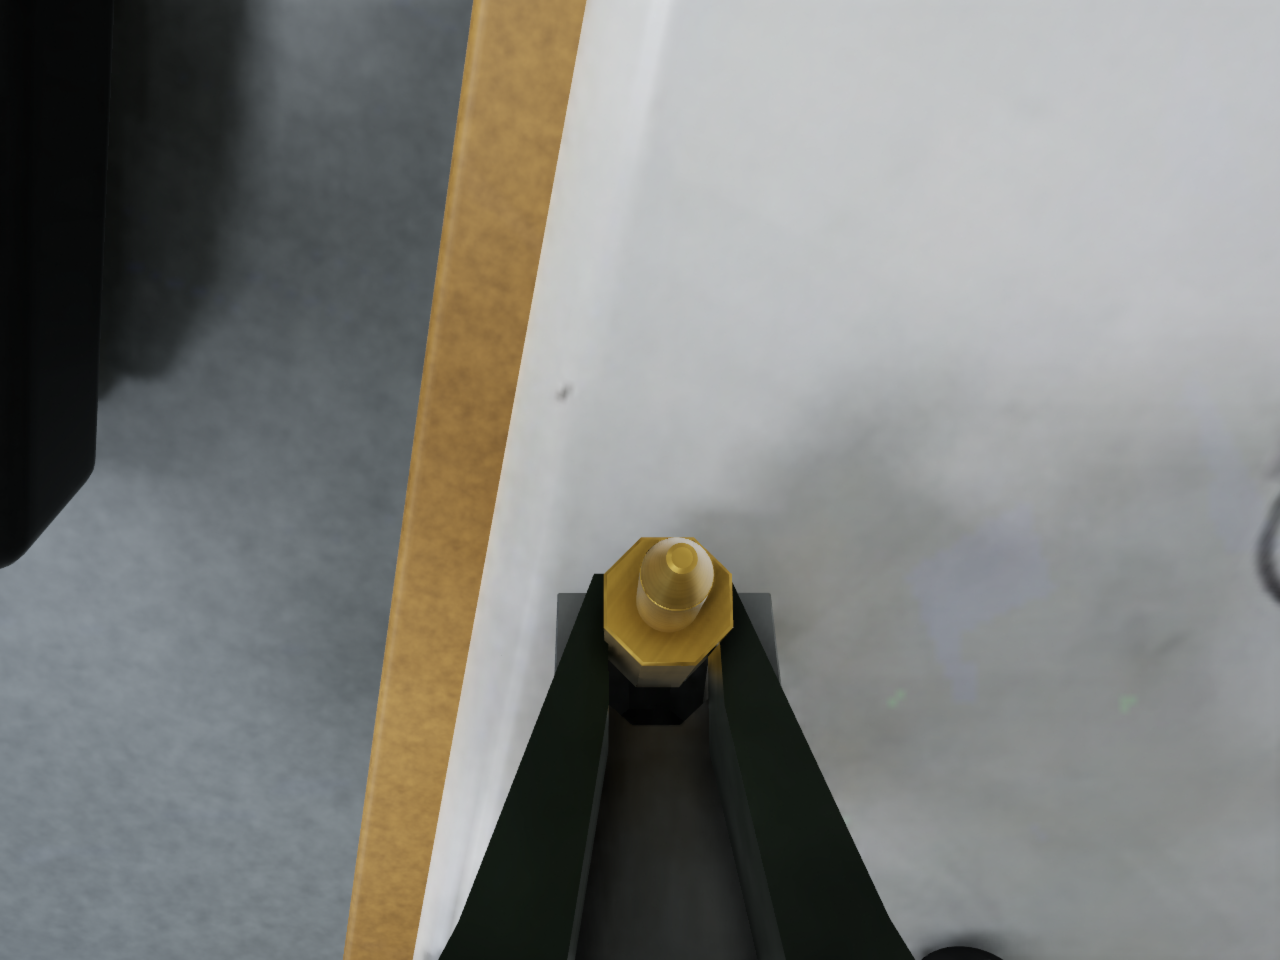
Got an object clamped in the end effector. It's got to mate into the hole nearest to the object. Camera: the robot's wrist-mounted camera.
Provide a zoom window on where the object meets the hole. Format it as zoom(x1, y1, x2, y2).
zoom(290, 180, 920, 810)
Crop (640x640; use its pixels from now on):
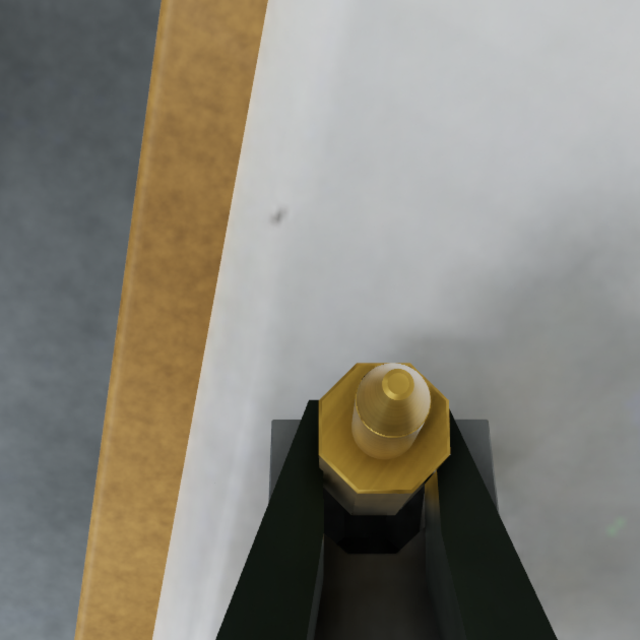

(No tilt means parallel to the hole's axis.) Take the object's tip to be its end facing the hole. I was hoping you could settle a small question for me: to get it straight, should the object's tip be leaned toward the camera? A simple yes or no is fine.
Yes

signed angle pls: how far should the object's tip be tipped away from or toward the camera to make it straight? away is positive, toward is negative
-27°

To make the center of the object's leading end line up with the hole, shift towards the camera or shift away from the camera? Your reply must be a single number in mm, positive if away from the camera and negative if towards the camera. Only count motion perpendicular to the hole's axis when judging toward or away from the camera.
-2.9

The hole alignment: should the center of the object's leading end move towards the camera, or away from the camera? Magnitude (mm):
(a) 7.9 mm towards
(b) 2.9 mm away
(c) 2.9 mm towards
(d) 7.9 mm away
c

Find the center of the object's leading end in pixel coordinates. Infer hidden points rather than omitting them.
[372, 462]

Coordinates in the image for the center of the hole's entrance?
[370, 503]

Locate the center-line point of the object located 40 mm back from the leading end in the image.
[391, 404]

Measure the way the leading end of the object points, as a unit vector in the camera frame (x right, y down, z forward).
[-0.02, 0.25, 0.97]

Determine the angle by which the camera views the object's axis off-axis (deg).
7 deg

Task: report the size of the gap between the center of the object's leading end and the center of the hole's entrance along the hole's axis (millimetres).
4.0 mm

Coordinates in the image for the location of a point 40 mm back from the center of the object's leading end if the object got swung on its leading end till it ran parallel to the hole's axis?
[388, 212]
